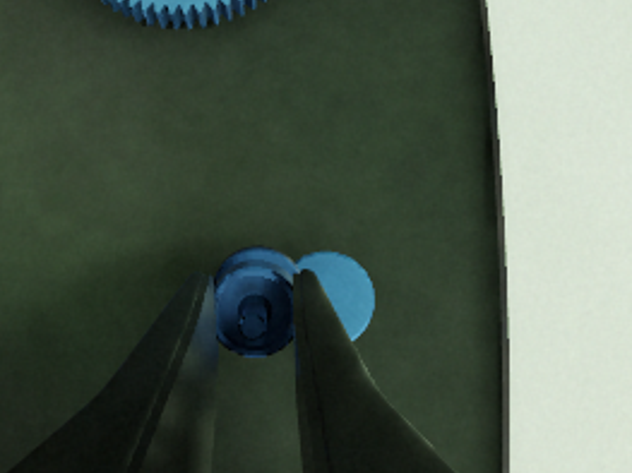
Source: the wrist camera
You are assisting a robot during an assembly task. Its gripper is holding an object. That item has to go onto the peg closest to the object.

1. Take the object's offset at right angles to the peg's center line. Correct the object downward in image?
Yes

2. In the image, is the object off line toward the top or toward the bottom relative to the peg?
Toward the top

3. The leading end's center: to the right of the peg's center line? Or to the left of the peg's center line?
Left

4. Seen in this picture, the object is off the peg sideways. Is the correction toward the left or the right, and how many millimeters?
Toward the right, 10.8 mm

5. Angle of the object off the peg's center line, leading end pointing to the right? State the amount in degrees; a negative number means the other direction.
1

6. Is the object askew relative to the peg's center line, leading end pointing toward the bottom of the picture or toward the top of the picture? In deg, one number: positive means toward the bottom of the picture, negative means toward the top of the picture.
-15

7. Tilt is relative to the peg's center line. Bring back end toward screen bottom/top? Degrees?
Toward screen top, 15°
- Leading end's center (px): (258, 289)
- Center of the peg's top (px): (325, 300)
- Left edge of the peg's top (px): (275, 300)
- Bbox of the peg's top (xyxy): [276, 251, 374, 349]
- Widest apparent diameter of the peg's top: 99 px
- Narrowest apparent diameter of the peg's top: 97 px
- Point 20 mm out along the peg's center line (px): (335, 296)
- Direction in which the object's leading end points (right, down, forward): [0.05, -0.07, 1.00]
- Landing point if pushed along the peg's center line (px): (258, 290)
